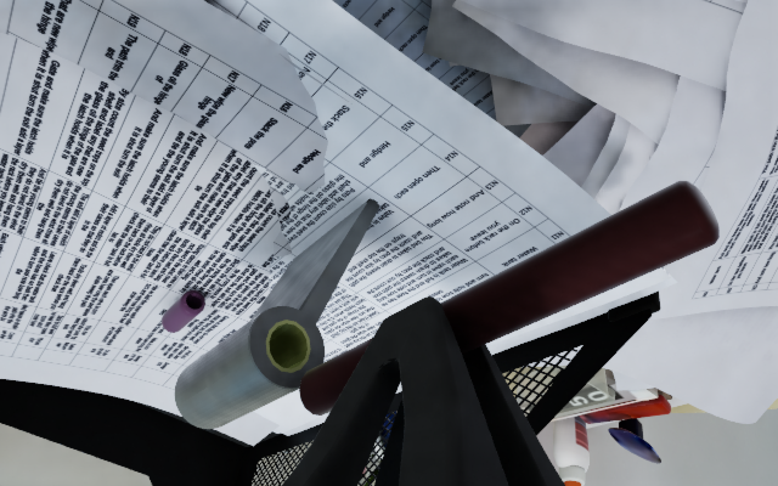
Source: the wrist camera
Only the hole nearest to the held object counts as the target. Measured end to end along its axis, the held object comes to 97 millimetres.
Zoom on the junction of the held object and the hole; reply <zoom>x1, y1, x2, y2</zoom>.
<zoom>150, 196, 440, 486</zoom>
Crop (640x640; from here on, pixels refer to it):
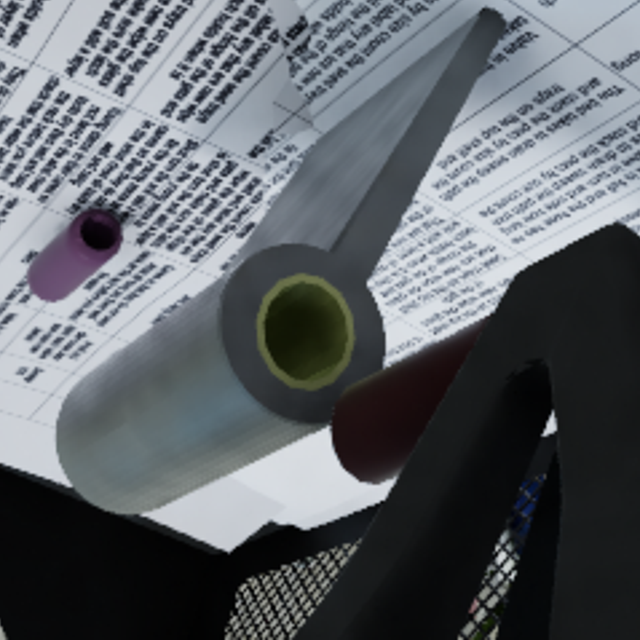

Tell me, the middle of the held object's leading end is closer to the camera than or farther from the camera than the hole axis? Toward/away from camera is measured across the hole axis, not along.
Closer

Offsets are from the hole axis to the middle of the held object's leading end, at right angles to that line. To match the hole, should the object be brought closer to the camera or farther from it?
Farther

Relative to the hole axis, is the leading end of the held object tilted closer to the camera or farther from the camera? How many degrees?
9 deg closer

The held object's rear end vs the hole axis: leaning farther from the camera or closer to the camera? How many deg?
9 deg farther
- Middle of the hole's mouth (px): [306, 330]
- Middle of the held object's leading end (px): [360, 436]

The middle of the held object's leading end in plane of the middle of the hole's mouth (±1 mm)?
No
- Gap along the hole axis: 7.1 mm
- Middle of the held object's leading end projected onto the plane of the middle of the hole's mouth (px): [329, 451]
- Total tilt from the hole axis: 9 deg
